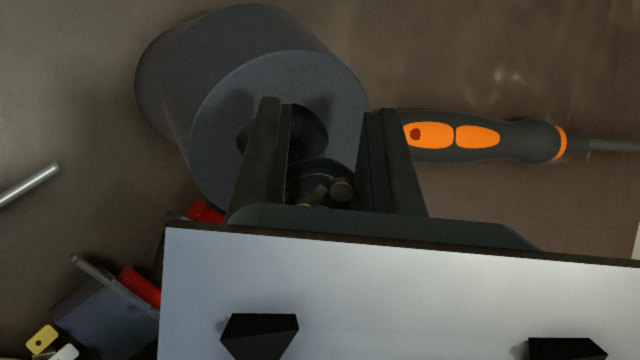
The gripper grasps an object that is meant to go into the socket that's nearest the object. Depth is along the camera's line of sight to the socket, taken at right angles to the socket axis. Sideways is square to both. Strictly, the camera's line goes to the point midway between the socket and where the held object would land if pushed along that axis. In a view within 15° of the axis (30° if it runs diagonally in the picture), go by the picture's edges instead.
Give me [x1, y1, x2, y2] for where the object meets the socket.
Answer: [210, 20, 420, 230]
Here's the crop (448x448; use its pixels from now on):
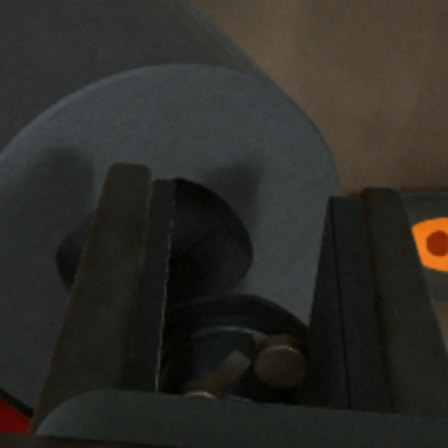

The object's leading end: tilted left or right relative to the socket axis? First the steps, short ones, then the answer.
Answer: Leading end at [232, 368]
10 mm back along its center line: [226, 427]
If it were straight, that would be at [267, 419]
The difference has a component of 37.5 px left
At about 9.41 px/mm, that's 37.5 / 9.41 = 4.0 mm
Its rear end leans asin(4.0 / 10) = 24° that way, so its leading end points right
=> Right

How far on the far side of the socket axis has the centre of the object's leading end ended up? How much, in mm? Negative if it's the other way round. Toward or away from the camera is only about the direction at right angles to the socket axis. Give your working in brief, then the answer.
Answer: Leading end at [232, 368], socket at [157, 258]
Gap along the axis ≈ 24.6 mm
Pushed straight in, it lands at [158, 260]
Its miss has a component of 2.1 px farther from the camera
Scale that way ≈ 6.53 px/mm
Offset = 2.1 / 6.53 = 0.3 mm
=> 0.3
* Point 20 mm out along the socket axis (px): [216, 344]
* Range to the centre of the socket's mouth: 18.6 cm
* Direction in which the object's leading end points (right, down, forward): [0.06, -0.61, 0.79]
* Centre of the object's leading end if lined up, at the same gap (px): [231, 366]
